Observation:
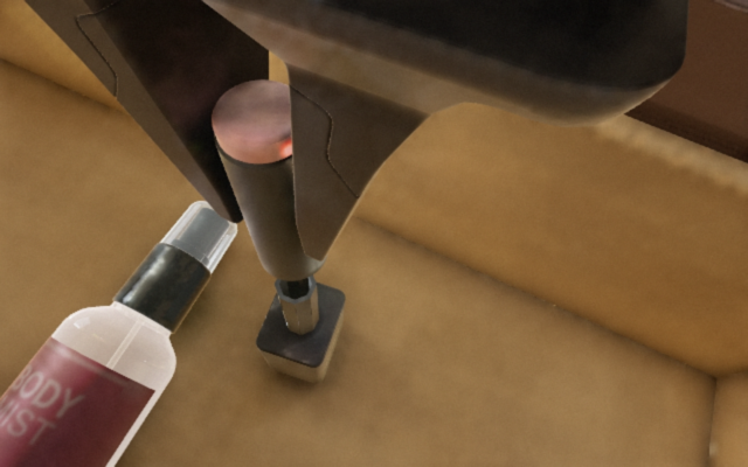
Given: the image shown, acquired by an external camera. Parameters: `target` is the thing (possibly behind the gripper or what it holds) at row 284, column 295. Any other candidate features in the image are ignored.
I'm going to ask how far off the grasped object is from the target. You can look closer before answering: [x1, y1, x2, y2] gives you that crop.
[180, 70, 440, 330]
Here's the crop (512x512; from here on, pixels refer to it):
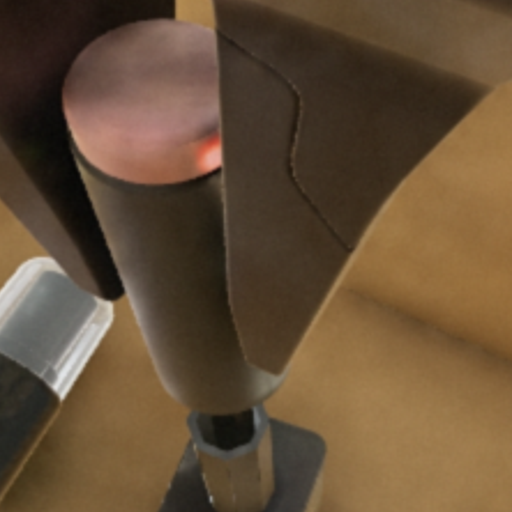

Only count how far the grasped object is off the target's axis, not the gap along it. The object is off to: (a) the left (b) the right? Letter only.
b

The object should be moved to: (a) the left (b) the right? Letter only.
a

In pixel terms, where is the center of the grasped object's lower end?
[224, 352]

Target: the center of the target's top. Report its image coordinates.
[228, 420]

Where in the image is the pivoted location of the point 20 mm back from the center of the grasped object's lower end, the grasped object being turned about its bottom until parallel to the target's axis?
[212, 276]

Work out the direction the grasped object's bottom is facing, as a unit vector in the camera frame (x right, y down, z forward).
[-0.03, 0.50, 0.87]

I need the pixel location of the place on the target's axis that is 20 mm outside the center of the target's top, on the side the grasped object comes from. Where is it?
[219, 372]

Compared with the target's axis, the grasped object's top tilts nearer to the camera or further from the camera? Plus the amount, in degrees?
further, 5°

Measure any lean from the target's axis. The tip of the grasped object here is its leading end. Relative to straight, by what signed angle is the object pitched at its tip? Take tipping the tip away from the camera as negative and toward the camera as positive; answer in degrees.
+5°

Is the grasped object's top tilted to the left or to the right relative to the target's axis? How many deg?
left, 2°

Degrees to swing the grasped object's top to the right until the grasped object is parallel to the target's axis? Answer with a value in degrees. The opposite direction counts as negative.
2

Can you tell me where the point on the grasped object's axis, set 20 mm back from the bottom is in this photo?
[202, 264]

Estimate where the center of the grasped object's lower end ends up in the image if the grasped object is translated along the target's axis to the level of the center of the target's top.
[237, 433]

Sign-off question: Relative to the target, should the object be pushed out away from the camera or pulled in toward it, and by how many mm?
Out away from the camera, 2.3 mm

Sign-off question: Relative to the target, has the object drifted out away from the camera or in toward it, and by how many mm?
In toward the camera, 2.3 mm

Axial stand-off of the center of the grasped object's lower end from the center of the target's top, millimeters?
31.6 mm

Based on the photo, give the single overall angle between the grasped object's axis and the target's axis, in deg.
5°
